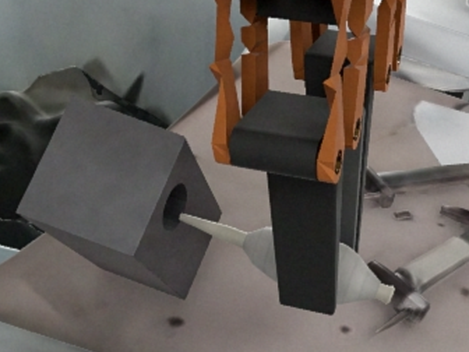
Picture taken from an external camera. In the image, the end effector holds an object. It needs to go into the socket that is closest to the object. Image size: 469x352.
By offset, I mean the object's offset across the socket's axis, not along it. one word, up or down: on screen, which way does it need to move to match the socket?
up
